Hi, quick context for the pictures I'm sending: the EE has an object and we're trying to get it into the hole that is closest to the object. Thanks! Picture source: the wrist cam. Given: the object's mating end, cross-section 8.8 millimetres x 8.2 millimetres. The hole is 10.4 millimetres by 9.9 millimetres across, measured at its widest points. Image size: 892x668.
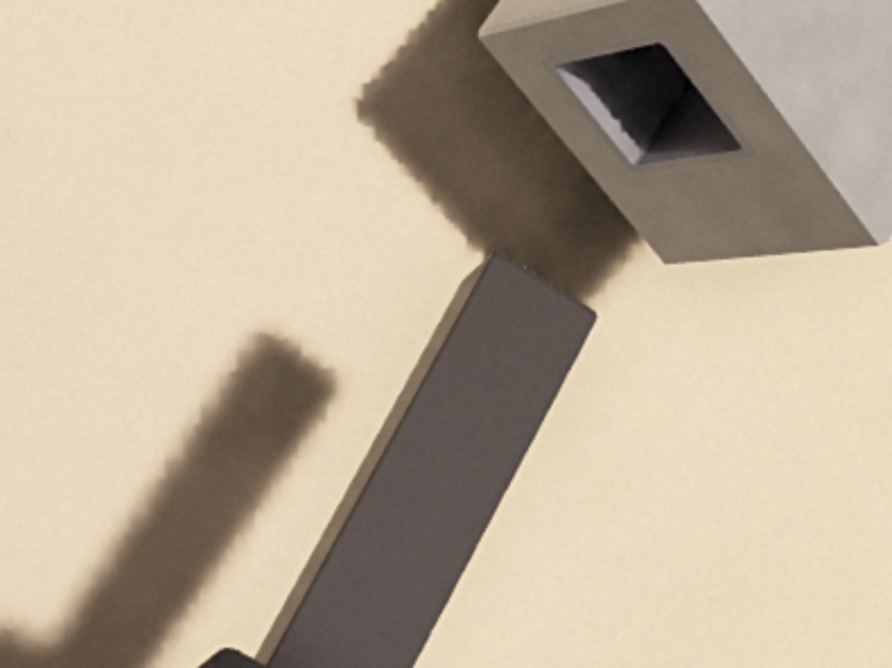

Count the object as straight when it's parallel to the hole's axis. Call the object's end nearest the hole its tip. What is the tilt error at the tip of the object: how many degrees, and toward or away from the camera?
11° toward the camera
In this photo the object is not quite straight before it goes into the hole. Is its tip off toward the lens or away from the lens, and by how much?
Toward the lens, 11°
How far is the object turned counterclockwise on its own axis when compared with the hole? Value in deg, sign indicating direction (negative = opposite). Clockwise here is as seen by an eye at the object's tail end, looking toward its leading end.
26
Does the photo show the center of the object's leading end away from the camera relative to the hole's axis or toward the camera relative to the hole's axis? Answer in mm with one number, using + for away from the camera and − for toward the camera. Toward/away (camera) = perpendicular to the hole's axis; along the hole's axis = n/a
-0.2
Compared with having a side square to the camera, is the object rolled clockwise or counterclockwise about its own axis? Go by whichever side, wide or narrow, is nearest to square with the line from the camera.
Clockwise
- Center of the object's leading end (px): [531, 293]
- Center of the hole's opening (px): [646, 106]
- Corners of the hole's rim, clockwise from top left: [552, 65], [661, 41], [743, 149], [633, 165]
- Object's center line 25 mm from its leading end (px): [337, 639]
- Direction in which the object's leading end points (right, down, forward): [0.49, -0.84, 0.24]
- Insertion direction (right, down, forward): [0.51, -0.75, 0.42]
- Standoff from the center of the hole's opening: 16.8 mm
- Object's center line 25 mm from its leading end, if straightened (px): [325, 613]
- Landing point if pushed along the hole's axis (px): [650, 107]
